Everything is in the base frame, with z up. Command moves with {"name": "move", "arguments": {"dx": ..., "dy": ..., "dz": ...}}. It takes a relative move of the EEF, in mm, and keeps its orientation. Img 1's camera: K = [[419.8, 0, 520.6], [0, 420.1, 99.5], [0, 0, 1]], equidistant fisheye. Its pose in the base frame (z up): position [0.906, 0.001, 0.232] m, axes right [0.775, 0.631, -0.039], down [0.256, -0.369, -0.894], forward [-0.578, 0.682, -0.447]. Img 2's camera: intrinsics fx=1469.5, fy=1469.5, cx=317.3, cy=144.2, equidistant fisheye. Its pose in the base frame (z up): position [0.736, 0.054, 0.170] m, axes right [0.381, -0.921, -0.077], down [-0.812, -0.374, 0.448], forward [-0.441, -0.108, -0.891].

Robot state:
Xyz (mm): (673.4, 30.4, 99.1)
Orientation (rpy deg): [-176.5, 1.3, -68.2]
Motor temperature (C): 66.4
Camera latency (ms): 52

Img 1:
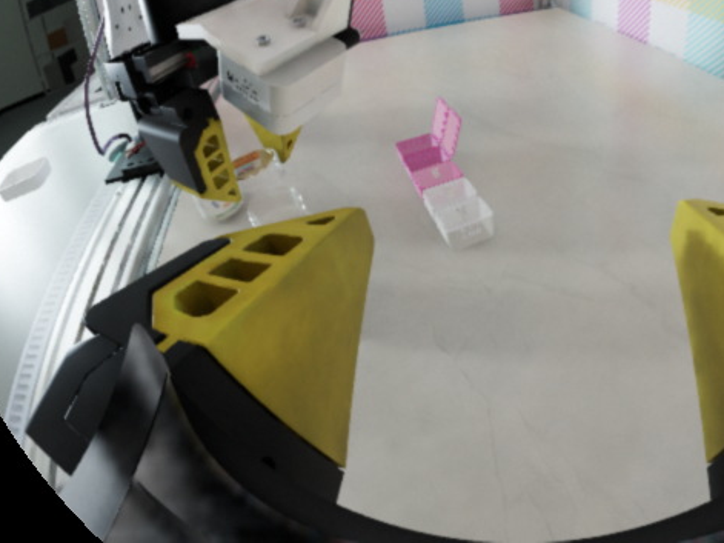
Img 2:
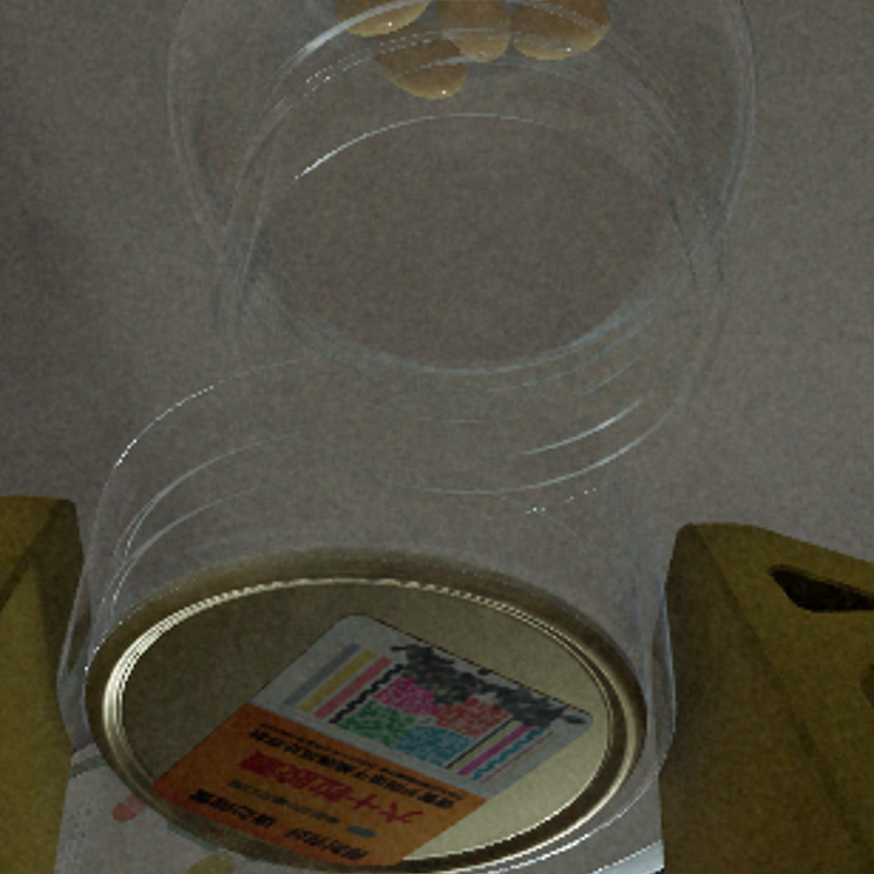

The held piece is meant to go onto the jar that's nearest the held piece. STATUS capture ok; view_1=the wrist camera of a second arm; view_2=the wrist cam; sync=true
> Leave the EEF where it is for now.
{"name": "move", "arguments": {"dx": 0.0, "dy": 0.0, "dz": 0.0}}

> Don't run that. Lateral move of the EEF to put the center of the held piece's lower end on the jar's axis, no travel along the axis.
{"name": "move", "arguments": {"dx": 18.4, "dy": 1.8, "dz": 0.0}}

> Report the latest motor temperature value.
66.4 C
